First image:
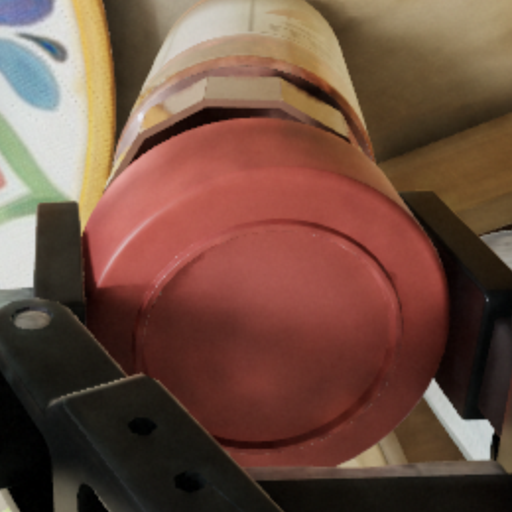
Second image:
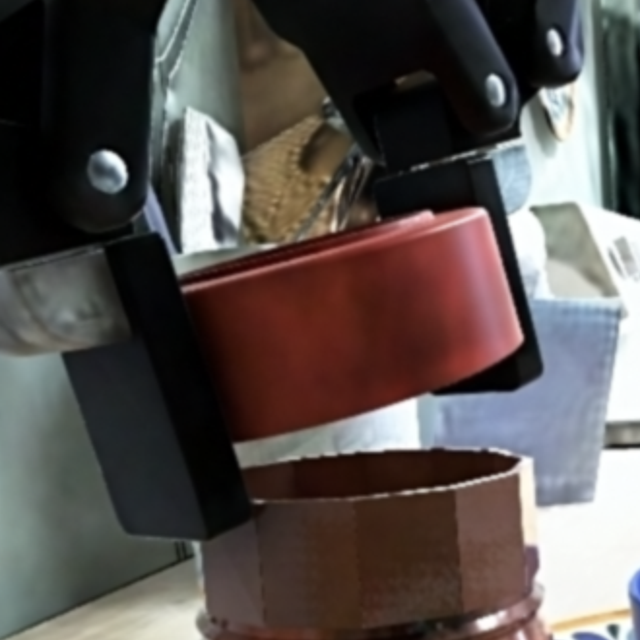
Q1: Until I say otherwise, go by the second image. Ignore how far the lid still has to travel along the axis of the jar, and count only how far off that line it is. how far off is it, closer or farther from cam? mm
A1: farther, 1.7 mm

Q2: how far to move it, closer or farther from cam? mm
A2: closer, 1.7 mm

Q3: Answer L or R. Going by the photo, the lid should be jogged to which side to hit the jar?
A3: R

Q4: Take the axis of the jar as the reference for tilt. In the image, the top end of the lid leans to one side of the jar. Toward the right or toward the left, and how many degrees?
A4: Toward the left, 10°

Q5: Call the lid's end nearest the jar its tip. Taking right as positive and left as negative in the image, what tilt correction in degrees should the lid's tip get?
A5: -10°

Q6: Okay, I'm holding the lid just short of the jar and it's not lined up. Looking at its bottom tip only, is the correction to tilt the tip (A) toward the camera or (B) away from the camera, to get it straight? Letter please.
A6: A

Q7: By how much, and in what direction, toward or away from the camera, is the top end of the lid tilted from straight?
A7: 6° toward the camera

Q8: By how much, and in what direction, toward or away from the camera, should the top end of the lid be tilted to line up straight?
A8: 6° away from the camera
